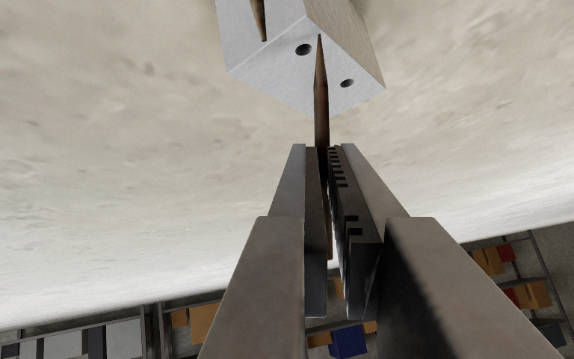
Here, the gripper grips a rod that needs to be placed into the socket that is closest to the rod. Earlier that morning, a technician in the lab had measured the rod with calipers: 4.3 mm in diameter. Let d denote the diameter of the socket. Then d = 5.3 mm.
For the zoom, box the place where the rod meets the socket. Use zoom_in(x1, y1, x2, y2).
zoom_in(260, 0, 450, 190)
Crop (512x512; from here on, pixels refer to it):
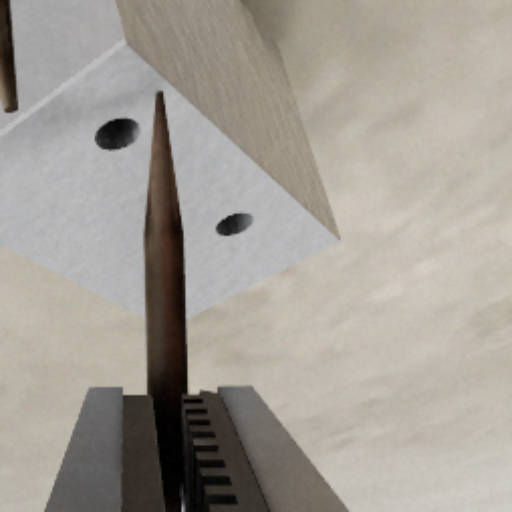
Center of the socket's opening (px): (117, 134)
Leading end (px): (159, 92)
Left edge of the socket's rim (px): (95, 141)
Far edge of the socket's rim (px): (121, 148)
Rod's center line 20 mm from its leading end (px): (164, 272)
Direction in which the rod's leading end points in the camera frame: [-0.02, -1.00, 0.08]
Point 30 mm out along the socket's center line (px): (175, 367)
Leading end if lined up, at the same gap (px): (118, 137)
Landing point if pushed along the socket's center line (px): (158, 89)

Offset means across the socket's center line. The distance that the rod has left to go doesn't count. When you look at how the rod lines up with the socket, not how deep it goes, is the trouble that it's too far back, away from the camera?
No

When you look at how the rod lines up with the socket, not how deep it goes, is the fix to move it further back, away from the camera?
Yes

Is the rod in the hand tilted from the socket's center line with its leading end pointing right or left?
Right

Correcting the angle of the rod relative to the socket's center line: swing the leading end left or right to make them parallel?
Left

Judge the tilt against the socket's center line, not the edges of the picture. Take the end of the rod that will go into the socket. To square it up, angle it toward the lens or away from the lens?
Away from the lens

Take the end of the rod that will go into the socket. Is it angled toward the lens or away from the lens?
Toward the lens
